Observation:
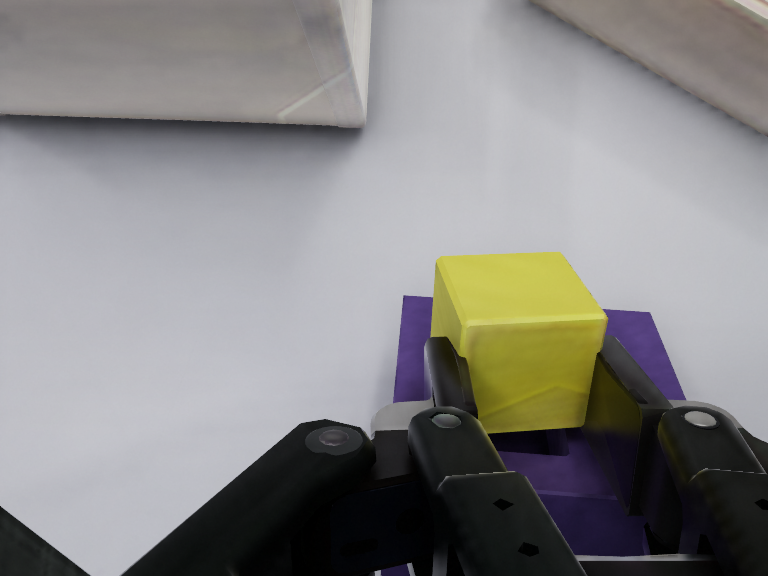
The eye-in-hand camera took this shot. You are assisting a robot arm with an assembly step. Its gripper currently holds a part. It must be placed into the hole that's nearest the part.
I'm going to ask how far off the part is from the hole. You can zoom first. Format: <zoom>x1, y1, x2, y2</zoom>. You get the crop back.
<zoom>370, 210, 700, 540</zoom>
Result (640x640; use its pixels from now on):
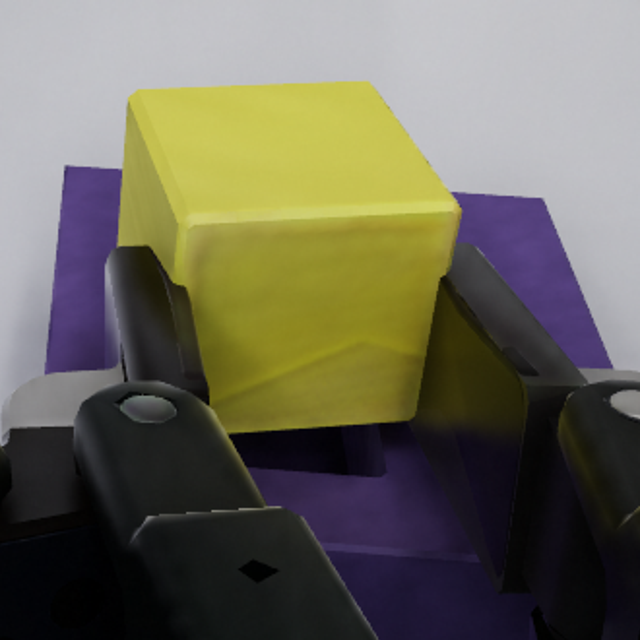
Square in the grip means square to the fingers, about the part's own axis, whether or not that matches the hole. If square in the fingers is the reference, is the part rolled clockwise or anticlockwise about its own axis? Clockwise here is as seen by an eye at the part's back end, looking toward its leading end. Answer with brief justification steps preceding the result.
Across its leading end, its midline runs from (134, 363) to (377, 348)
Square in the fingers, that would run from (132, 353) to (382, 359)
So it's rolled about 7° anticlockwise
Final answer: anticlockwise
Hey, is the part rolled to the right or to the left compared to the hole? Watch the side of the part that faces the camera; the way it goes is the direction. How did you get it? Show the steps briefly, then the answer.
Across its leading end, its midline runs from (134, 363) to (377, 348)
Matched to the hole, that would run from (131, 347) to (384, 365)
So it's rolled about 12° to the right
Final answer: right
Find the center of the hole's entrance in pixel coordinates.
(240, 382)
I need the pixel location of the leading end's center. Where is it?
(257, 356)
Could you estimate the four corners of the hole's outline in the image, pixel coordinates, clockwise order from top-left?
(112, 299), (357, 317), (388, 478), (106, 456)
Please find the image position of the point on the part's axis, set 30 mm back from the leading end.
(289, 141)
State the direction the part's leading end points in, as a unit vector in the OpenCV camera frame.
[-0.03, 0.86, 0.51]
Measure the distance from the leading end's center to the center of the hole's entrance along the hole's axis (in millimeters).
4.6 mm
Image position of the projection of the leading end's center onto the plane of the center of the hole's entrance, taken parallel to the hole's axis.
(253, 385)
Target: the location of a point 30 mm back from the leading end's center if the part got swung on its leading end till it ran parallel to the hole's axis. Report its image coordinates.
(289, 143)
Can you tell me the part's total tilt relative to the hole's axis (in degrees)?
1°
